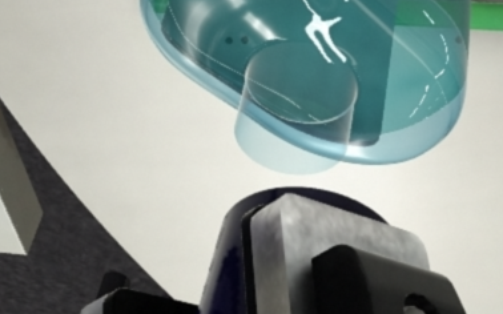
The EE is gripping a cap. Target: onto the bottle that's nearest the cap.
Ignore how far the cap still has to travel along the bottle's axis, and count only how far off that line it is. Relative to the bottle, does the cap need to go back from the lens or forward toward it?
Forward toward the lens, 2.2 mm.
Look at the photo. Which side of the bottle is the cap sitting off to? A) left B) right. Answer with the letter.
B
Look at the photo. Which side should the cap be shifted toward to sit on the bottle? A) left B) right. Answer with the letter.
A
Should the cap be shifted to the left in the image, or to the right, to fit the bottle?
It should be shifted to the left.
